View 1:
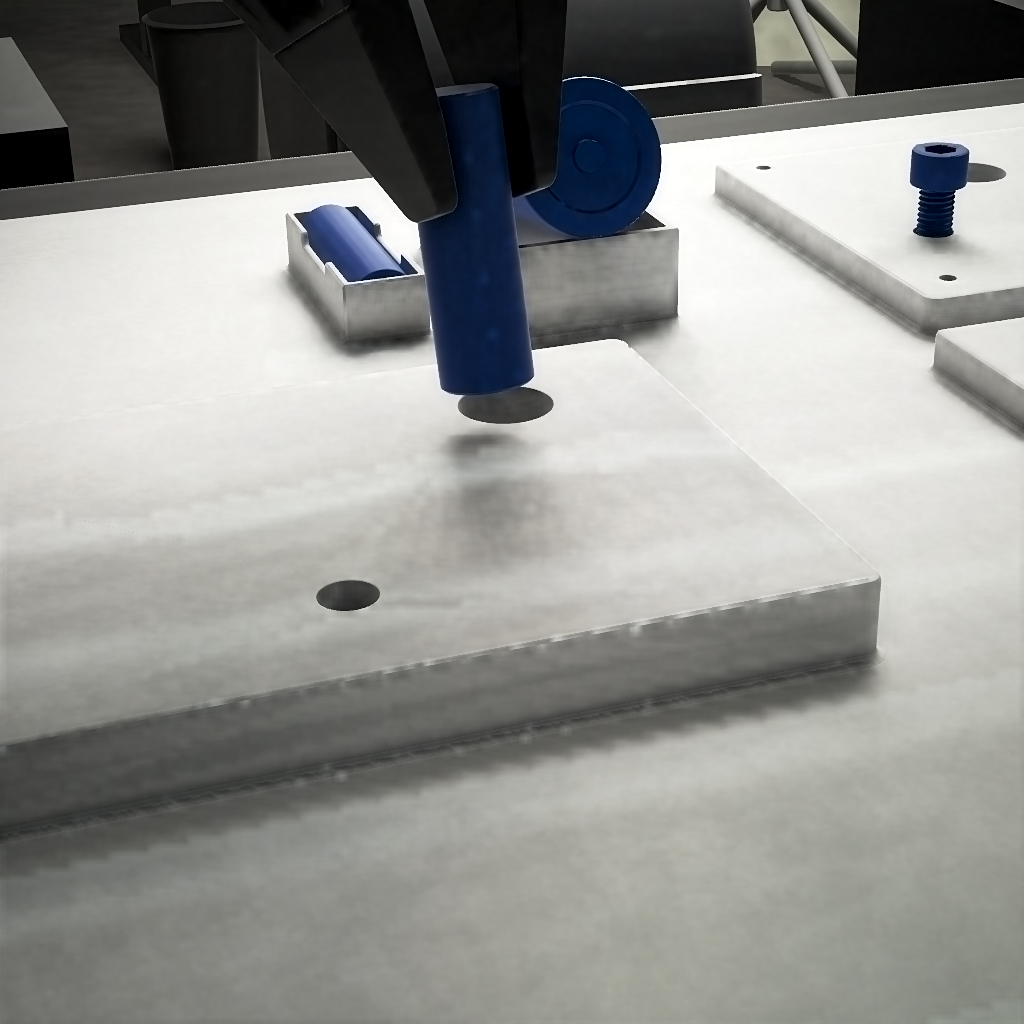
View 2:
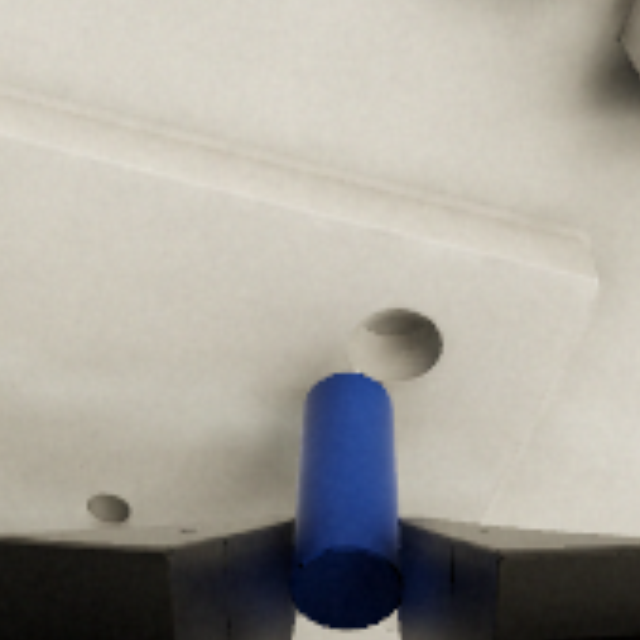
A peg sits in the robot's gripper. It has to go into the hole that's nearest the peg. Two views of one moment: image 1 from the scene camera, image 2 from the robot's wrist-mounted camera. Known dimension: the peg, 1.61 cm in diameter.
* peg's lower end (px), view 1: [487, 383]
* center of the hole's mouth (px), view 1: [505, 403]
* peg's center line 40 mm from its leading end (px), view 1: [456, 146]
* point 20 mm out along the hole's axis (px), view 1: [502, 296]
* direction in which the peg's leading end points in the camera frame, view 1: [0.13, 0.94, 0.30]
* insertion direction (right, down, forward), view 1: [0.02, 0.90, 0.44]
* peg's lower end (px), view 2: [347, 410]
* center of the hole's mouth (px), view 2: [395, 347]
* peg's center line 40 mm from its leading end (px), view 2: [346, 552]
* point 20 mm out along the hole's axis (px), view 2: [399, 422]
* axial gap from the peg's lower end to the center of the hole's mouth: 9 mm
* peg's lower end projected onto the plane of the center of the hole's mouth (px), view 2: [347, 378]
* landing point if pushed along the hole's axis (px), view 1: [489, 429]
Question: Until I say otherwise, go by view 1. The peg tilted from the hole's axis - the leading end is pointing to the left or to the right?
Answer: right
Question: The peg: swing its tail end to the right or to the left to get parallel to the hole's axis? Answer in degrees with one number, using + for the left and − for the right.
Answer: -5.9
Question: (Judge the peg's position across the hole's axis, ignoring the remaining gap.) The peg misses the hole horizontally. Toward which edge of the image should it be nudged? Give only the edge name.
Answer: right
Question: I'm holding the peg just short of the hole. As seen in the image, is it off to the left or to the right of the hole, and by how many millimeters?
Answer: To the left, 3 mm
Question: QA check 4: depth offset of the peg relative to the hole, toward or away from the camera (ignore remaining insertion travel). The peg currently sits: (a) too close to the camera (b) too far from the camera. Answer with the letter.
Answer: a
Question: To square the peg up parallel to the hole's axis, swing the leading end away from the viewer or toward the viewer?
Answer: away
